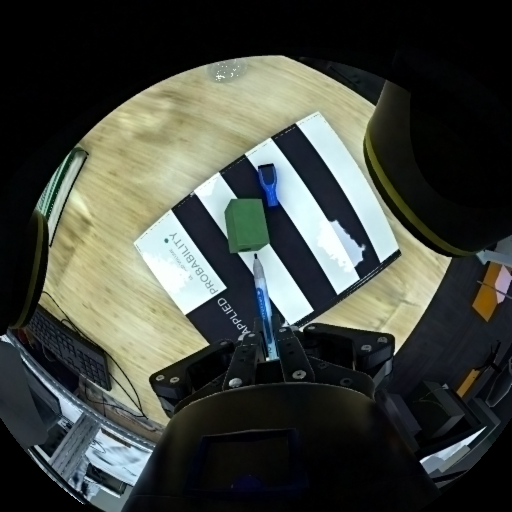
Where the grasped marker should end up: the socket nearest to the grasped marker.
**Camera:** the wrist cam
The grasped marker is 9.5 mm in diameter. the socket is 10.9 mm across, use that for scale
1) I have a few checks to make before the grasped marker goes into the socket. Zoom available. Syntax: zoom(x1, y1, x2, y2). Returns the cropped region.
zoom(200, 210, 300, 310)
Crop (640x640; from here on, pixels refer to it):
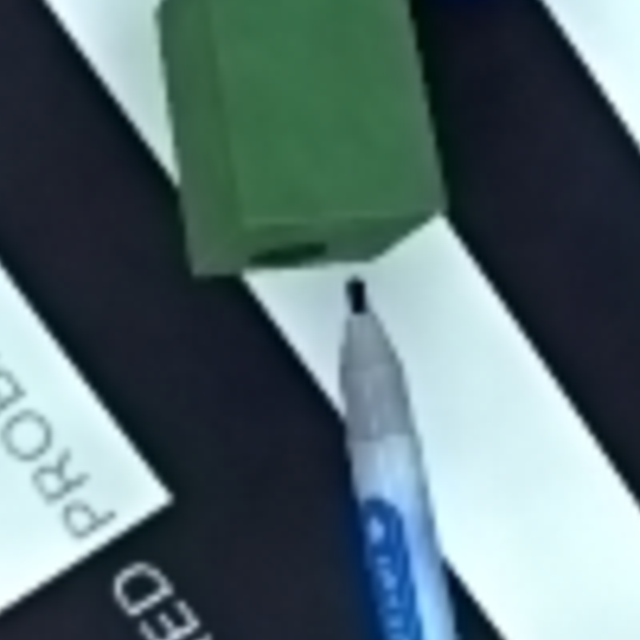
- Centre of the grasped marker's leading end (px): [353, 278]
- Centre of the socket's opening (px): [289, 254]
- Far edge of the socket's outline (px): [291, 262]
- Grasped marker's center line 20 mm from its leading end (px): [380, 423]
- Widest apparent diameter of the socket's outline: 79 px
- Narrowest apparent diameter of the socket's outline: 17 px
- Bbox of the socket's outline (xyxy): [250, 243, 328, 264]
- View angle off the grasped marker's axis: 80°
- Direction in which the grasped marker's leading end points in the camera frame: [-0.18, -0.97, 0.16]
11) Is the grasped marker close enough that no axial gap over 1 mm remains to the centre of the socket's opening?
No
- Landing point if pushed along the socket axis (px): [347, 239]
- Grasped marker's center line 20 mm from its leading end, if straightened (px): [379, 423]
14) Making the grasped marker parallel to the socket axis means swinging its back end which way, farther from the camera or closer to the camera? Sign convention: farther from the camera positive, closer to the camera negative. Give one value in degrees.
-1
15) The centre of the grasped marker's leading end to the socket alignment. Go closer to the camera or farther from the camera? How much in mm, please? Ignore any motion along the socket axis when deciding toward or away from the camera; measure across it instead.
Hard to tell from this view: somewhere between 12.0 mm closer and 6.0 mm farther. I'd look again from closer, or from another side.
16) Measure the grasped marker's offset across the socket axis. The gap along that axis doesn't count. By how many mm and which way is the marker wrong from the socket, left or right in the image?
8.2 mm right
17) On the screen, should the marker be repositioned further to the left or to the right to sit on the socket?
It should be repositioned further to the left.
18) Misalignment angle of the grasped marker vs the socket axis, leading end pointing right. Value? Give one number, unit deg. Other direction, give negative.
-1
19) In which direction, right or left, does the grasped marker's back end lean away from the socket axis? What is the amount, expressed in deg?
1° right
